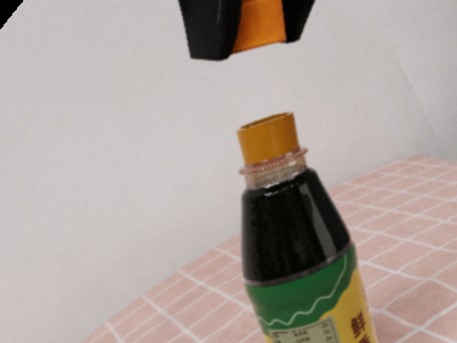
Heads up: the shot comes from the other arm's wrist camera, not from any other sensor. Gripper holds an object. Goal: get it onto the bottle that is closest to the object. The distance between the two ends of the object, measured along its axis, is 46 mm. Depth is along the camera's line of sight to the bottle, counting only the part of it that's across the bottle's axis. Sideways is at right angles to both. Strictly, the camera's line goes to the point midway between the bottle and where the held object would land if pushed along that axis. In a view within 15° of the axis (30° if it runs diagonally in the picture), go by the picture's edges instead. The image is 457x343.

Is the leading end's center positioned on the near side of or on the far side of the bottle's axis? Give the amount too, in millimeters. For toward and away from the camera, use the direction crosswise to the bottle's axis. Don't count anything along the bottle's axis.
Hard to tell from this view: somewhere between 4.0 mm to the near side and 21.0 mm to the far side. A closer look or another angle would help.
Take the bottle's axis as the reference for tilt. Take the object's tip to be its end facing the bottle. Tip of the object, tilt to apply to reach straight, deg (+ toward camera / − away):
2°
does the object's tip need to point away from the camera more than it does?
no
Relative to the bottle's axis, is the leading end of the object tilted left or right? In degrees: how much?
left, 2°
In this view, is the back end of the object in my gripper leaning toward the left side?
No
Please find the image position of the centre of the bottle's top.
(264, 120)
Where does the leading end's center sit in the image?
(248, 49)
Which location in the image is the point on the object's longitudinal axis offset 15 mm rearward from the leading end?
(245, 16)
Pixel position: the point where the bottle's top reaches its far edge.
(263, 117)
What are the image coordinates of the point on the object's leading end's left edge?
(211, 60)
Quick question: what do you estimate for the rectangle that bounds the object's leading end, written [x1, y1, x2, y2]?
[211, 40, 286, 60]
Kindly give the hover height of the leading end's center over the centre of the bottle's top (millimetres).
32.6 mm
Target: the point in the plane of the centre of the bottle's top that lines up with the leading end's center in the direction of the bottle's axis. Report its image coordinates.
(260, 121)
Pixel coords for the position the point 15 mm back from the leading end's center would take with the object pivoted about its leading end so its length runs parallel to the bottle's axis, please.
(244, 16)
